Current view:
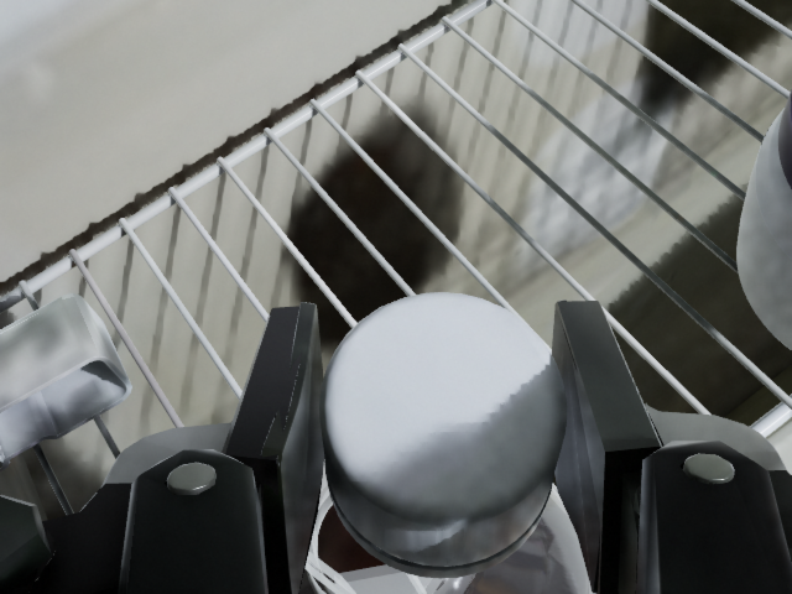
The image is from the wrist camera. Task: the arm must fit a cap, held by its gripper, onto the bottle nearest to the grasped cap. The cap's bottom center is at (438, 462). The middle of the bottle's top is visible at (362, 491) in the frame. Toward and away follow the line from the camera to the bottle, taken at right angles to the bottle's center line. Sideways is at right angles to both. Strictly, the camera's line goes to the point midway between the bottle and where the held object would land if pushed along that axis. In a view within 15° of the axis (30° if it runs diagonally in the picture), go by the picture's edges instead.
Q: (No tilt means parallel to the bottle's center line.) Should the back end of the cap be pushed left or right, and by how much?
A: Left, 7°
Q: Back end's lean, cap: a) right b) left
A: a
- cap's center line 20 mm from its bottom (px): (437, 399)
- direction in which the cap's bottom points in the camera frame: [0.05, 0.53, 0.85]
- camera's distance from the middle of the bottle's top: 13.7 cm
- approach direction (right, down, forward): [0.17, 0.51, 0.84]
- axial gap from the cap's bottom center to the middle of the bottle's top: 4.1 mm
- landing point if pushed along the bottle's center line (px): (442, 473)
